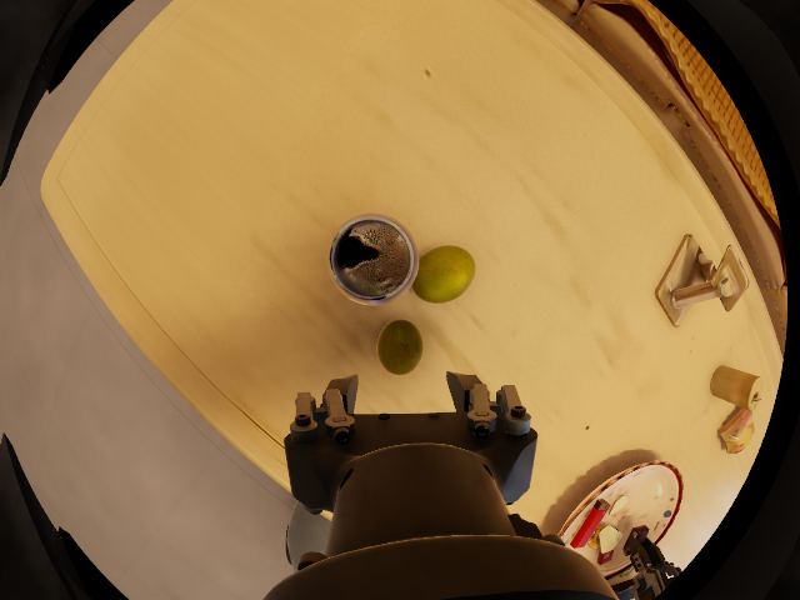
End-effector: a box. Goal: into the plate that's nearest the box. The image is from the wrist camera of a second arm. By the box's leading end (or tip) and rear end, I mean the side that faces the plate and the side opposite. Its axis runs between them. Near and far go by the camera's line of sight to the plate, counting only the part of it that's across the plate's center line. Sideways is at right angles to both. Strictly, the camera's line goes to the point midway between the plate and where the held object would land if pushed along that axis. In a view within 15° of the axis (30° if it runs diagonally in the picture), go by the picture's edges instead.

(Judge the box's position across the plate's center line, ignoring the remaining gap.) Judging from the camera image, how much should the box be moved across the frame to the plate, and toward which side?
6 mm toward the left
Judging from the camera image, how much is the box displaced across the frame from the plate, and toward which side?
6 mm toward the right
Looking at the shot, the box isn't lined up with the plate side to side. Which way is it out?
Right
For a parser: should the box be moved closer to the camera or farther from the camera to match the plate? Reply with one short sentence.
It should be moved closer to the camera.
